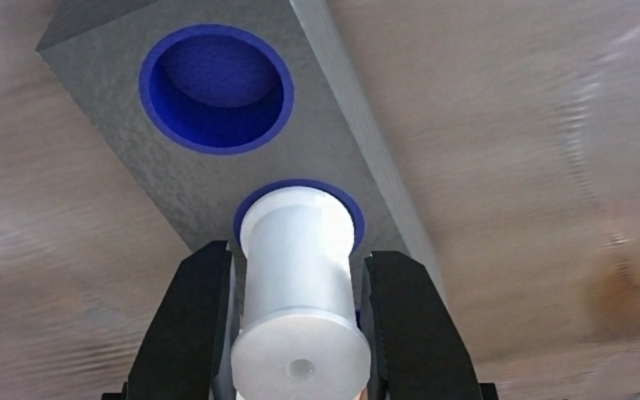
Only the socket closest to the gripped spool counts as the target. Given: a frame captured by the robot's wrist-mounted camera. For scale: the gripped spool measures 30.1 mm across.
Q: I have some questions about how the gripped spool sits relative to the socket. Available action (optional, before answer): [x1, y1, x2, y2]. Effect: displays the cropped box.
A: [180, 100, 480, 400]
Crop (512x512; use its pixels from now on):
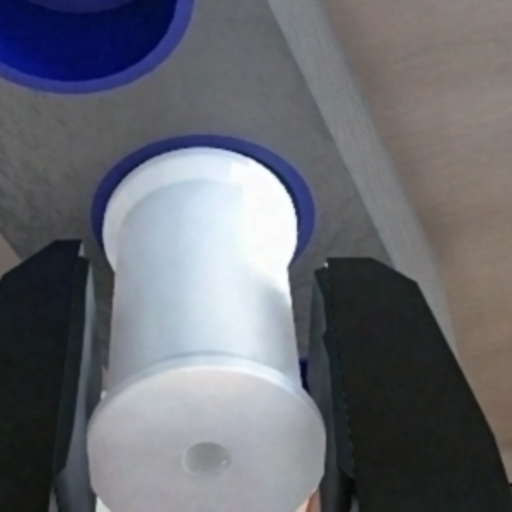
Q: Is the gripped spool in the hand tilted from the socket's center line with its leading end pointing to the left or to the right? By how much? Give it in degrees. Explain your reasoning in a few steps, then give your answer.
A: Leading end at (200, 228)
30 mm back along its center line: (203, 356)
If it were straight, that would be at (199, 380)
The difference has a component of 3.7 px to the right
At about 7.33 px/mm, that's 3.7 / 7.33 = 0.5 mm
Its back end leans asin(0.5 / 30) = 1° that way, so its leading end points to the left
=> Left, 1°
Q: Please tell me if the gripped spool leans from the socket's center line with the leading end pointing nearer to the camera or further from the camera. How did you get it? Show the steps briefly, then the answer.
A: If it were straight, the gripped spool would be seen about 44° from end-on
It's seen about 35° from end-on
Its back end leans 44 - 35 = 9° nearer to the camera, so its leading end points further from the camera
=> Further
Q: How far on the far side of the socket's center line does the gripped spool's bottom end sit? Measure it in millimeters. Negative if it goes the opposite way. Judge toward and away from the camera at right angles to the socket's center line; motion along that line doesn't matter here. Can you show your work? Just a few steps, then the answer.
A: Leading end at (200, 228), socket at (203, 220)
Gap along the axis ≈ 2.4 mm
Pushed straight in, it lands at (200, 218)
Its miss has a component of 2.4 px nearer to the camera
Scale that way ≈ 4.56 px/mm
Offset = 2.4 / 4.56 = 0.5 mm
=> -0.5
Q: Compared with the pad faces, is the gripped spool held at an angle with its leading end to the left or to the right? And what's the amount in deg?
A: Left, 1°
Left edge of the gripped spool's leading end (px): (103, 229)
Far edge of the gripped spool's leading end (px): (200, 304)
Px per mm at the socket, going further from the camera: 4.6
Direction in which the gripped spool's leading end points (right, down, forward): [-0.04, -0.54, 0.84]
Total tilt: 9°
